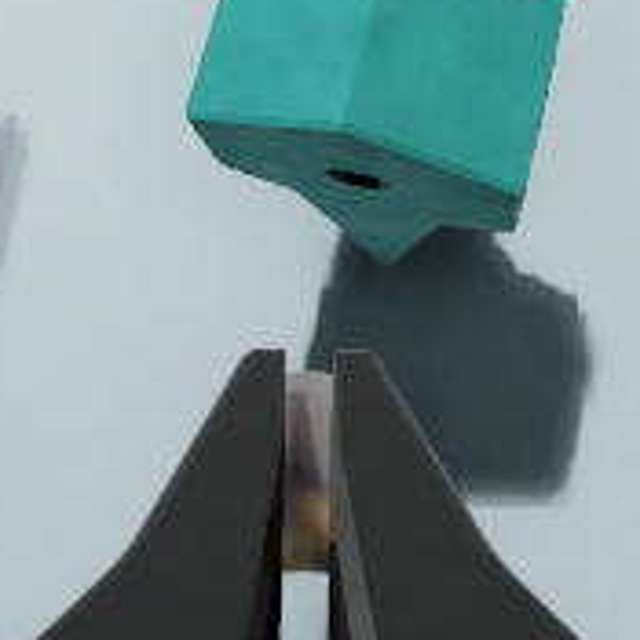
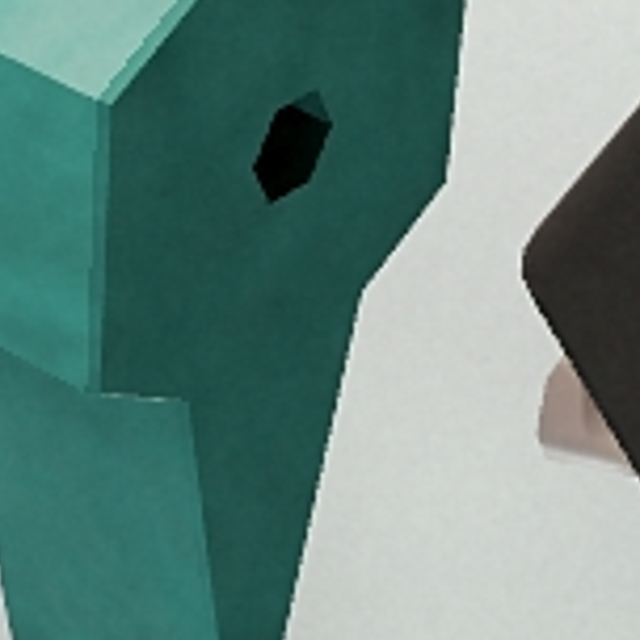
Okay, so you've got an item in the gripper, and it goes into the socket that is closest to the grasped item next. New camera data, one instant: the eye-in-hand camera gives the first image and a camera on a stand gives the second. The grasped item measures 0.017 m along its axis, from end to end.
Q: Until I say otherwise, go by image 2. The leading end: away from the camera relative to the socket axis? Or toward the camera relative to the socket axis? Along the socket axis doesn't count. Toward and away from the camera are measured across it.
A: away
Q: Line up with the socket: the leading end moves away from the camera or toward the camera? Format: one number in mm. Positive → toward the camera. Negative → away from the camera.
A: 3.9
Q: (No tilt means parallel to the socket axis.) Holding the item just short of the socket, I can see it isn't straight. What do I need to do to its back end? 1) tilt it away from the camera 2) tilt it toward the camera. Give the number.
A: 2
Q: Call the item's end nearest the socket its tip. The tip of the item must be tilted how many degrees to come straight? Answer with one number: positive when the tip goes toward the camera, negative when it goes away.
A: -8°
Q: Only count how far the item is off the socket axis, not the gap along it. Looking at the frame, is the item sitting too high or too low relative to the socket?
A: Too low
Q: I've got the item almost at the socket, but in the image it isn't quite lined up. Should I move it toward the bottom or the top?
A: top
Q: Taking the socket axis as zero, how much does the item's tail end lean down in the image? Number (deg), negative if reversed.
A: -15
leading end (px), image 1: (309, 377)
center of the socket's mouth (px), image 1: (357, 179)
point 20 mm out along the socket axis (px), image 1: (291, 415)
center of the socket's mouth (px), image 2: (293, 146)
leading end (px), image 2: (555, 406)
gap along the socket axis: 16.3 mm
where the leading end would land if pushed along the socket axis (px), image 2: (279, 269)
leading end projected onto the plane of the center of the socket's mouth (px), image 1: (359, 196)
